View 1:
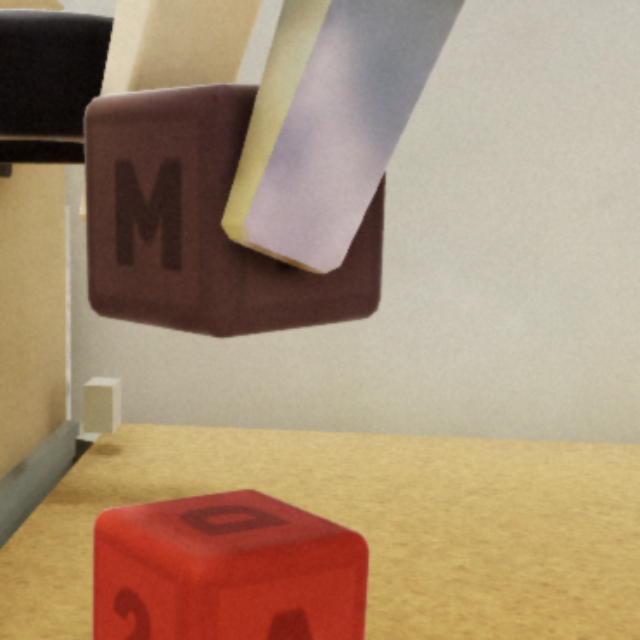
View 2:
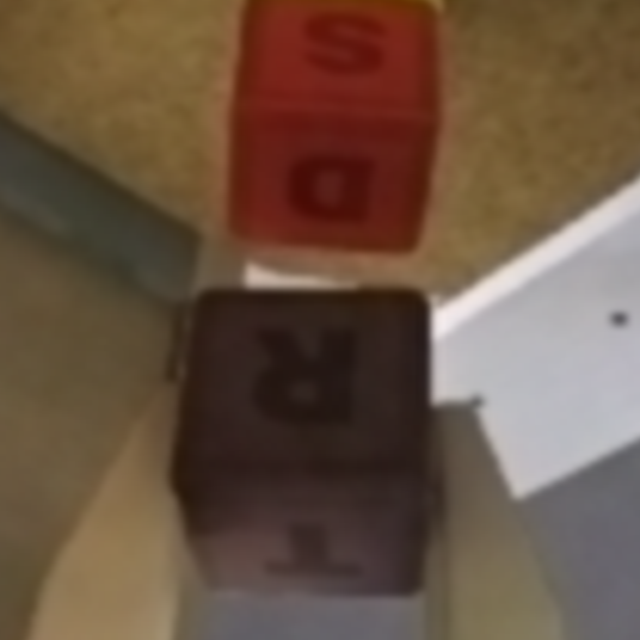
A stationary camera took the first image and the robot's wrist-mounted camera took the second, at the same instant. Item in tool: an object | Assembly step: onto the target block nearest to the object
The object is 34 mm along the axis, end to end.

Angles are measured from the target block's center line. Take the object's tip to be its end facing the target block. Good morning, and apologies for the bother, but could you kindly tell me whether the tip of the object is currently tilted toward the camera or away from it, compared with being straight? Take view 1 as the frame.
Away
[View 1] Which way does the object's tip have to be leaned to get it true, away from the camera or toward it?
Toward
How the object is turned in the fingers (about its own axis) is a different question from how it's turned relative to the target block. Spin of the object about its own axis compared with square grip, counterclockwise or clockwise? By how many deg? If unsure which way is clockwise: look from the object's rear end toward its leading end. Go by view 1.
Counterclockwise, 5.8°
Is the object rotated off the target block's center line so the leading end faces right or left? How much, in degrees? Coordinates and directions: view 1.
Right, 1.1°
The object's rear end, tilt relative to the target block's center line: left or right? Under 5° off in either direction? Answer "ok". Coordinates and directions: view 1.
ok
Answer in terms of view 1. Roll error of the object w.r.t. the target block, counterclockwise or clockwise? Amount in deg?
Counterclockwise, 7.5°
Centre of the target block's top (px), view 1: (227, 518)
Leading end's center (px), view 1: (231, 319)
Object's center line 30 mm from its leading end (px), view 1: (233, 121)
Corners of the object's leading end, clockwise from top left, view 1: (85, 318), (240, 301), (383, 320), (219, 343)
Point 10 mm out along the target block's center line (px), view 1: (229, 458)
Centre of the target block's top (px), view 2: (329, 190)
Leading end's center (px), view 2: (317, 347)
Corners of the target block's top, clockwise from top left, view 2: (234, 111), (438, 128), (413, 262), (230, 246)
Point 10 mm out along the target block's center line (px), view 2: (326, 235)
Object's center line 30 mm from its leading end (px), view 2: (305, 523)
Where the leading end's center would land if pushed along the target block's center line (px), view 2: (327, 190)
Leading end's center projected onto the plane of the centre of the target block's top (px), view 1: (225, 518)
